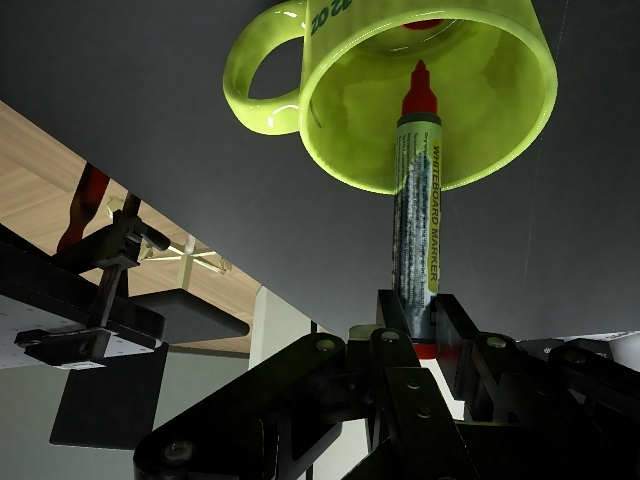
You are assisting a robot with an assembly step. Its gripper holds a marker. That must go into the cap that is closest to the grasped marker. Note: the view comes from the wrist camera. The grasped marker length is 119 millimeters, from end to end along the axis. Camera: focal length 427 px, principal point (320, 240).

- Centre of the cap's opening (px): (421, 20)
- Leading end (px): (420, 59)
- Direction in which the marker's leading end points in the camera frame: [0.06, -0.99, 0.14]
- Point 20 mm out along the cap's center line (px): (420, 71)
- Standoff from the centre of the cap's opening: 13.6 mm
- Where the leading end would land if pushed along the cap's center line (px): (421, 26)
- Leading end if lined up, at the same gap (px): (420, 55)
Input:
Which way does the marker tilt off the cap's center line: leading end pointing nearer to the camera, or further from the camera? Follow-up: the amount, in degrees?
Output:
Further, 11°
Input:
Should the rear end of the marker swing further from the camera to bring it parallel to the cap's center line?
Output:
Yes
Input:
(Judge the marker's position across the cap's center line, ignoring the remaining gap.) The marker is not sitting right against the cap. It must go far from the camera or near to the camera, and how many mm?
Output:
Near to the camera, by 4.8 mm.
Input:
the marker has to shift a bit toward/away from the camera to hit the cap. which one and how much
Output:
toward, 4.8 mm
